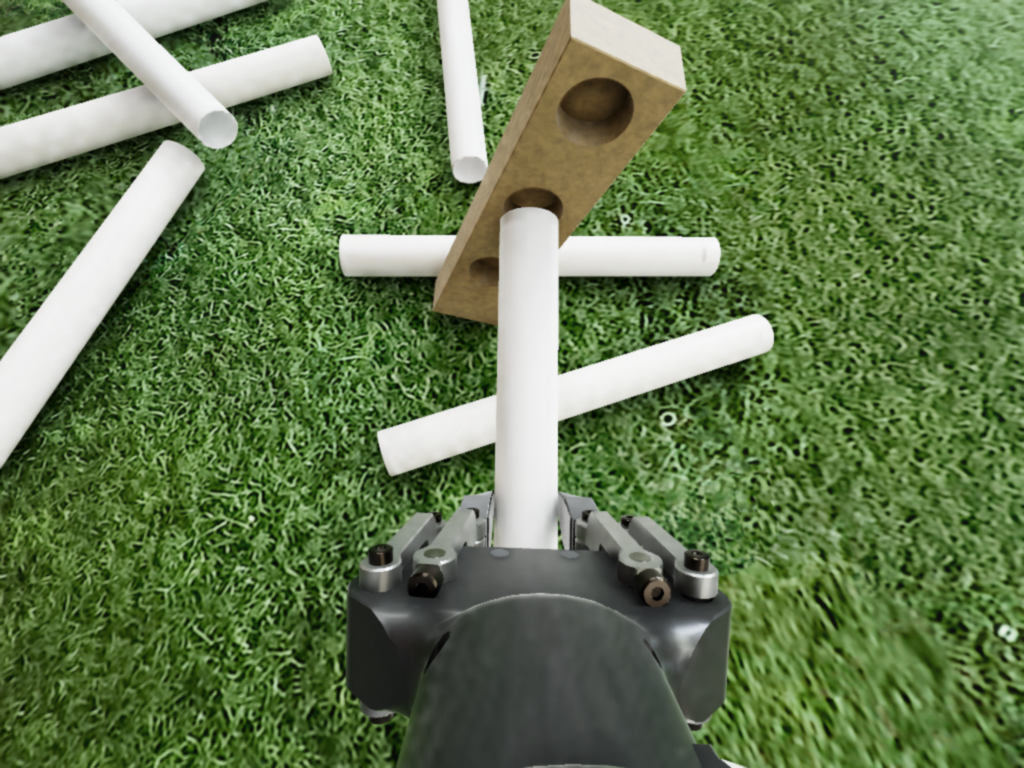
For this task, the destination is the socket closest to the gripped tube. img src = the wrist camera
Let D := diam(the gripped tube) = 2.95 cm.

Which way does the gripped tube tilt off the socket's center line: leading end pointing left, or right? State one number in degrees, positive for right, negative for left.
-1
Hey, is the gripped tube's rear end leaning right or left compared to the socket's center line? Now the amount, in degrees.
Right, 1°
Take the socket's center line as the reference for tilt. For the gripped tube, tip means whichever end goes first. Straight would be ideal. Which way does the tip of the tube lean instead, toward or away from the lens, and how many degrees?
Toward the lens, 14°
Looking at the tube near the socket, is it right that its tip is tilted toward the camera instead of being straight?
Yes
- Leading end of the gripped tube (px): (529, 221)
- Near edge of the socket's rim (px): (533, 187)
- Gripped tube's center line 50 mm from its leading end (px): (528, 316)
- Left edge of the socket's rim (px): (502, 209)
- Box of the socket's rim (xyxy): [503, 187, 563, 230]
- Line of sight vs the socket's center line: 48°
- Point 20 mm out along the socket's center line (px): (532, 242)
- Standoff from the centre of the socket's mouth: 4 mm
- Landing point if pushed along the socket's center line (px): (529, 214)
